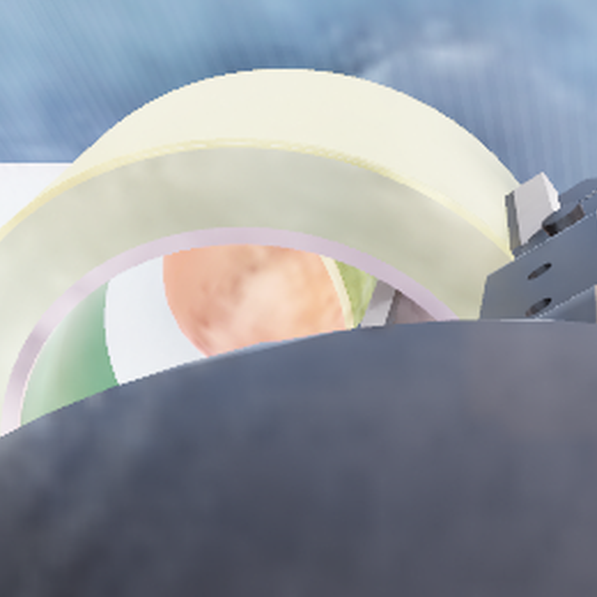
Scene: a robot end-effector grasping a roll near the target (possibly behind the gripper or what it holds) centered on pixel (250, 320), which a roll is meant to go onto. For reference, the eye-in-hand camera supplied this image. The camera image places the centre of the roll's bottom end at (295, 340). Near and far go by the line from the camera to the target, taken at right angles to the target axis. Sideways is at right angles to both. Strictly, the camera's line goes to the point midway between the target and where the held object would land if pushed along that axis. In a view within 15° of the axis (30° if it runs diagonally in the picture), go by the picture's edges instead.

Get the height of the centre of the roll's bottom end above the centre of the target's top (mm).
7.4 mm

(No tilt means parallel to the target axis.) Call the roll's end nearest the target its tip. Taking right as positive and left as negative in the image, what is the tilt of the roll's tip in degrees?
-3°

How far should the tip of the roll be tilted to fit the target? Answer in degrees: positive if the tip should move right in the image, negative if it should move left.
+3°

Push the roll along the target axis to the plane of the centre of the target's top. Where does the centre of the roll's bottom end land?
(302, 322)

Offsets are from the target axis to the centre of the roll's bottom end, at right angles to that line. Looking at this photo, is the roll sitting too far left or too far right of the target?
It's sitting too far right.

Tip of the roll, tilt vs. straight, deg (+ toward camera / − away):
-4°

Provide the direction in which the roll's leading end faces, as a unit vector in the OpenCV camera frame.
[0.06, -0.41, 0.91]

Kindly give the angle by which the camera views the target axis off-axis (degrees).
30°

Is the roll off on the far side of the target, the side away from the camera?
No

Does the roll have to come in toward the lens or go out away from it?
out

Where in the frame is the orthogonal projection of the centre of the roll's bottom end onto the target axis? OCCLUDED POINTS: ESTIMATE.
(242, 337)
